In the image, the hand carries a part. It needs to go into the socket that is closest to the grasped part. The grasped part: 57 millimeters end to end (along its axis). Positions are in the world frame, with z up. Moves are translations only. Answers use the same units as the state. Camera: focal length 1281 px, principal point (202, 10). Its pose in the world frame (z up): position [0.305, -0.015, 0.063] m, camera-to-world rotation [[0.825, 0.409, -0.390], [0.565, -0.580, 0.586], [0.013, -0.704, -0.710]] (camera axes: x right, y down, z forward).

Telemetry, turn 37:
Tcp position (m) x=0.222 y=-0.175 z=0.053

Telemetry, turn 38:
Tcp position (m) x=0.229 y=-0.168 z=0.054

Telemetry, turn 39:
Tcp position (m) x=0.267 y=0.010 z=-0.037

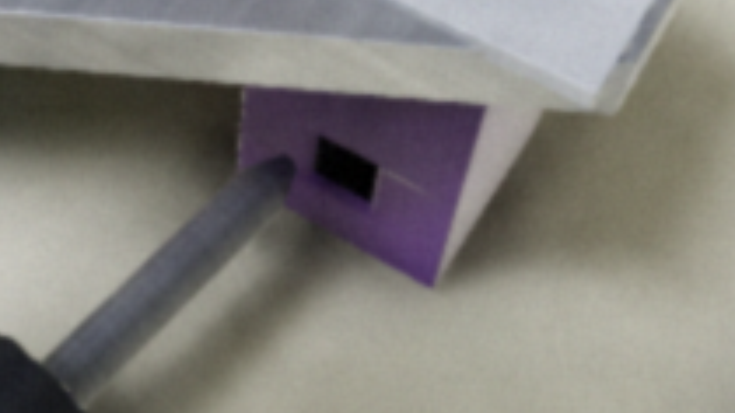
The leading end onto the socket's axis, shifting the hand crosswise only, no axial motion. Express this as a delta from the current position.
x=0.003 y=0.000 z=-0.003
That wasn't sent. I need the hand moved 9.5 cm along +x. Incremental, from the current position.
x=0.095 y=0.000 z=0.000
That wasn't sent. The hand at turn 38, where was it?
x=0.229 y=-0.168 z=0.054
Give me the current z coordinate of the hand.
-0.037 m
